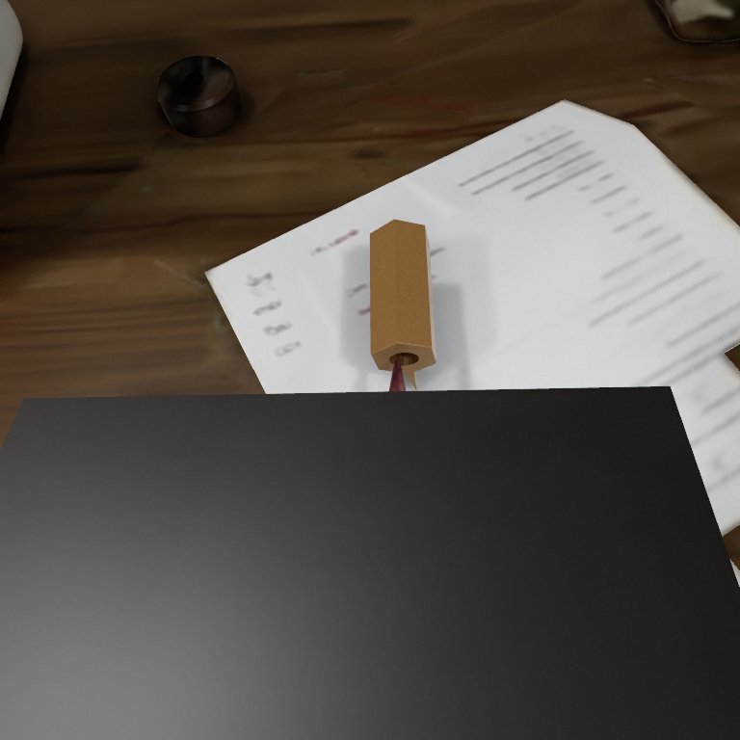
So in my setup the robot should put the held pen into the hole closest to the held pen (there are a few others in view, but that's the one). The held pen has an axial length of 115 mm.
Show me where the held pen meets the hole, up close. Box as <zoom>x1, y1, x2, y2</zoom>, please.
<zoom>340, 330, 440, 430</zoom>
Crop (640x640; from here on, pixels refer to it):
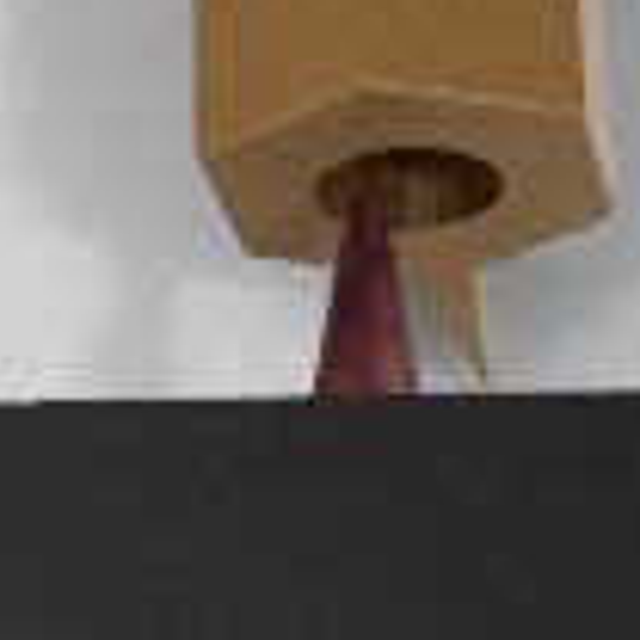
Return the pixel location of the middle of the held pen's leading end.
(364,195)
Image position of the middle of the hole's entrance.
(408,190)
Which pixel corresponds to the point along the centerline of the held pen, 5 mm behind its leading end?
(365,276)
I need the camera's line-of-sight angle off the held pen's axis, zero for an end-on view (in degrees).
58 degrees
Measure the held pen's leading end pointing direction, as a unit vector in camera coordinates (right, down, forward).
[0.02, -0.86, 0.51]
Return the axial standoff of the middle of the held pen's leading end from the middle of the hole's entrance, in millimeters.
2.5 mm
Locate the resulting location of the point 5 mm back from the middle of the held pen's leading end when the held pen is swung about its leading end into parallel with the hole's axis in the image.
(367,280)
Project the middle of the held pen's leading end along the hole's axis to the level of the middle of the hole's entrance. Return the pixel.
(363,154)
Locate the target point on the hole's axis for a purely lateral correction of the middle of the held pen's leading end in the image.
(409,230)
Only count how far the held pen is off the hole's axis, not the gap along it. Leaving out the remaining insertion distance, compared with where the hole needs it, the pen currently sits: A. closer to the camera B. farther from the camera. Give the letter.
A
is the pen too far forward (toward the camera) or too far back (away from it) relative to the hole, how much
too far forward, 4.4 mm
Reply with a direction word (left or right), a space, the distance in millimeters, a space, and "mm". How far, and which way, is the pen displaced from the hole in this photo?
left 2.4 mm
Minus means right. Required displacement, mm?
-2.4 mm
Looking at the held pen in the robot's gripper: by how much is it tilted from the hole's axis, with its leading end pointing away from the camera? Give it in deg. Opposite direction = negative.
5
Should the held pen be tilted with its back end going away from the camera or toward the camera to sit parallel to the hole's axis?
away
